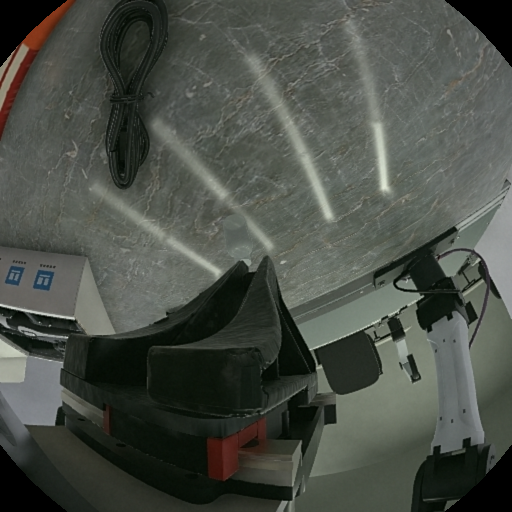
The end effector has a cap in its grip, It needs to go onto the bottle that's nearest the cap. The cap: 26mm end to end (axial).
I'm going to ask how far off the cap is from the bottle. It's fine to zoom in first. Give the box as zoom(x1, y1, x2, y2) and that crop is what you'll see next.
zoom(200, 220, 300, 320)
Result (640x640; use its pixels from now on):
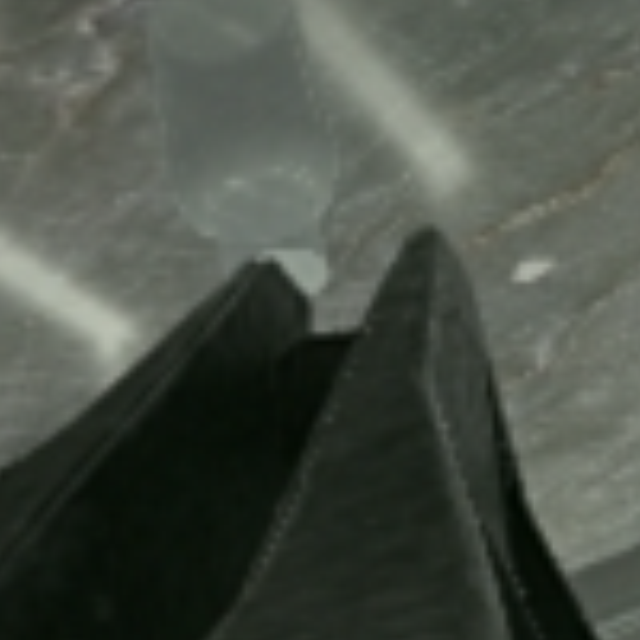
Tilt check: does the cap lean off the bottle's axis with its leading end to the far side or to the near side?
near side
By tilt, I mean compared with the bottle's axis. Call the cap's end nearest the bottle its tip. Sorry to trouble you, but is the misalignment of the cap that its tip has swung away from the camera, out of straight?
No
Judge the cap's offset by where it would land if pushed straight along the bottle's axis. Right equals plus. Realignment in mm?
-5.8 mm
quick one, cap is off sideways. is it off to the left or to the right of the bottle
to the right
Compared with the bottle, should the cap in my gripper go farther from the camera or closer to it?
It should go farther from the camera.
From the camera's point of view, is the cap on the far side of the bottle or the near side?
The near side
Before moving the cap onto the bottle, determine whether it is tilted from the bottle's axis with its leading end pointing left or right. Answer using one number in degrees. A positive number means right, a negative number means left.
10
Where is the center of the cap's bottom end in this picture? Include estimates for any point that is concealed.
[351, 358]
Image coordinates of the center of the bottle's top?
[277, 280]
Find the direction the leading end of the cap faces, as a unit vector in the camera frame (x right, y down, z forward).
[-0.05, -0.88, 0.47]
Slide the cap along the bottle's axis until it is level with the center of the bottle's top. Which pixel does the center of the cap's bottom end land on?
[321, 235]
